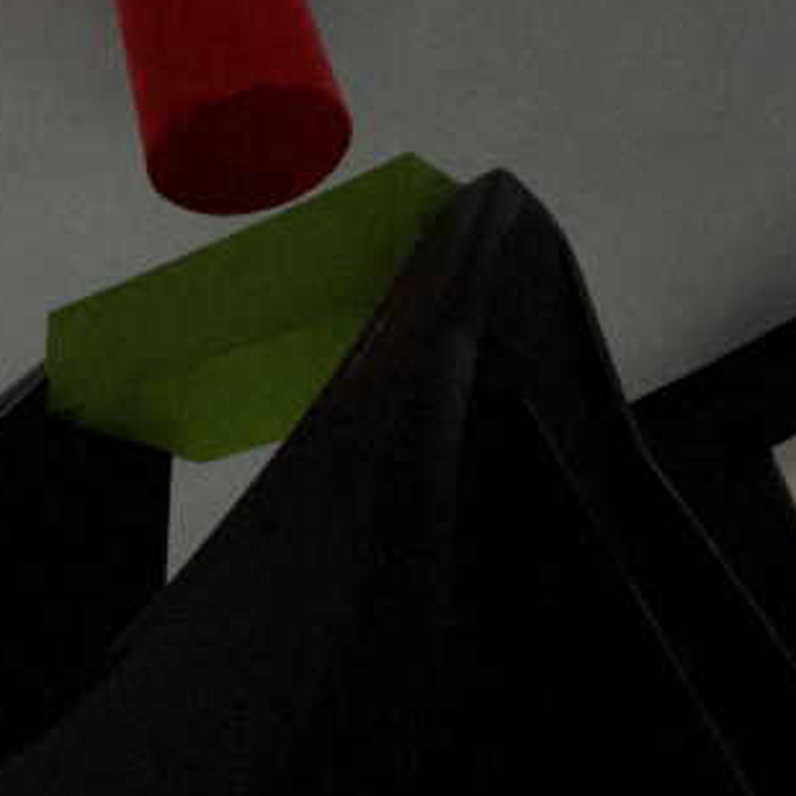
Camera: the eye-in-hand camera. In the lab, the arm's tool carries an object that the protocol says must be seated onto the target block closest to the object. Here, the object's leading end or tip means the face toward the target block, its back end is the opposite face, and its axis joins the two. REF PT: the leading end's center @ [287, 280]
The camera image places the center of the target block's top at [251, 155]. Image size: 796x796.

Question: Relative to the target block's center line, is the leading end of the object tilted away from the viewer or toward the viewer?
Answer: Toward
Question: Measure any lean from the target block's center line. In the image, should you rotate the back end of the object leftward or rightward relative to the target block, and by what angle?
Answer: Rightward, 10.6°
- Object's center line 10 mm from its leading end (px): [292, 364]
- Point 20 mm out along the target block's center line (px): [291, 299]
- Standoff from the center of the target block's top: 16.4 mm
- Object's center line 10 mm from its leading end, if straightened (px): [308, 359]
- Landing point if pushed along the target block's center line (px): [255, 165]
